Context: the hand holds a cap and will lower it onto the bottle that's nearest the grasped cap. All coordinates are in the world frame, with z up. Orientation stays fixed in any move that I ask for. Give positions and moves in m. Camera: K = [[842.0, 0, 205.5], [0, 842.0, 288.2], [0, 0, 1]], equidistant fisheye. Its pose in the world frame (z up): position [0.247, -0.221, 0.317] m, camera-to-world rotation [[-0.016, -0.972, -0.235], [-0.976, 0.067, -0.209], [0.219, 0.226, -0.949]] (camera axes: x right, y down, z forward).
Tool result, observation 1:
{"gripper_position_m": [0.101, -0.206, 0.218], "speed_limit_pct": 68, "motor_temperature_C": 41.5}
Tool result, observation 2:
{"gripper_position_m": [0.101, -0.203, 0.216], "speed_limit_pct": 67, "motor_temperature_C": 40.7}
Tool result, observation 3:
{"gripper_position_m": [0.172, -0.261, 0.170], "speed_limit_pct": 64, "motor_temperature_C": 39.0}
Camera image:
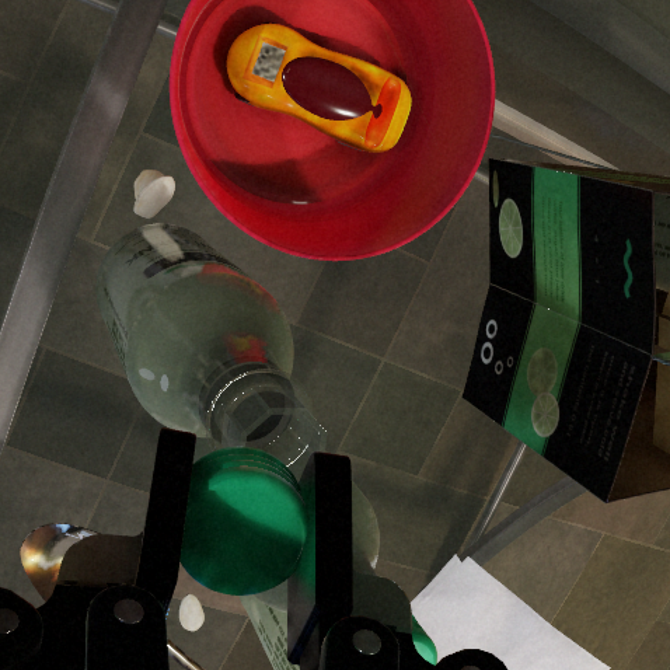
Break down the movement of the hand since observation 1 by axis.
[0.071, -0.055, -0.048]

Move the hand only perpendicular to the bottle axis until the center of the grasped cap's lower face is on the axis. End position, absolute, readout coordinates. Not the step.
[0.180, -0.272, 0.170]
